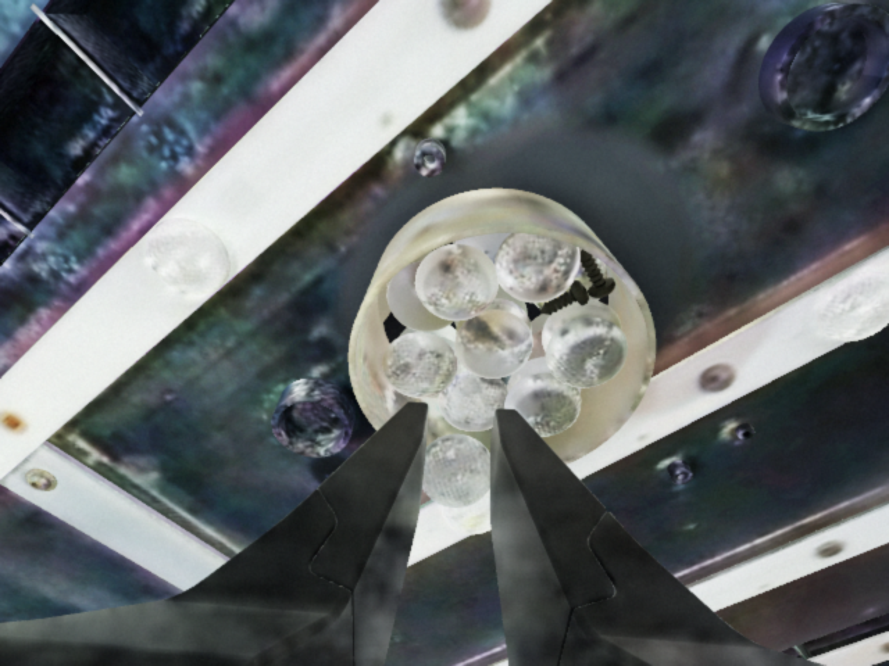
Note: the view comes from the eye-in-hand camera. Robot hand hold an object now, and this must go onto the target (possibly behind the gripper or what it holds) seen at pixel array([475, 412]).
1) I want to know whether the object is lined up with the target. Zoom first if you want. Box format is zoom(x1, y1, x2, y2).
zoom(350, 320, 560, 530)
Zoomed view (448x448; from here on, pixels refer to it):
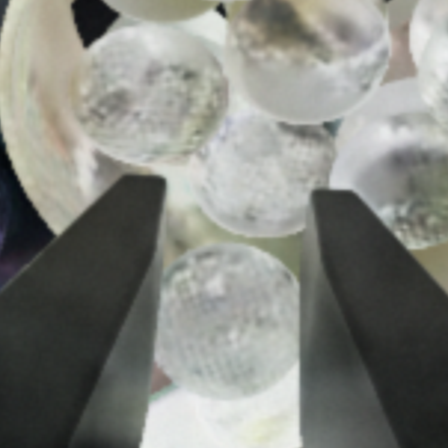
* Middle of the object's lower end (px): [226, 317]
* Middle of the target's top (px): [267, 195]
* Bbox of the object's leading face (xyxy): [144, 239, 308, 394]
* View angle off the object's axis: 24°
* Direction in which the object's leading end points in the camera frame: [0.01, -0.17, 0.99]

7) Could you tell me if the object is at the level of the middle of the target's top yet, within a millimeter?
No
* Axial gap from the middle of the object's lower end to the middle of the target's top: 8.2 mm

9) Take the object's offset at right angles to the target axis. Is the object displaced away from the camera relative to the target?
Yes

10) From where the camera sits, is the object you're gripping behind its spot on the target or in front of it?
Behind

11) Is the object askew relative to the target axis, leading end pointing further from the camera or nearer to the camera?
Further

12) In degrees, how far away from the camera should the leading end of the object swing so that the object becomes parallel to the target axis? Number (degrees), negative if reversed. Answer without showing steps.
-22
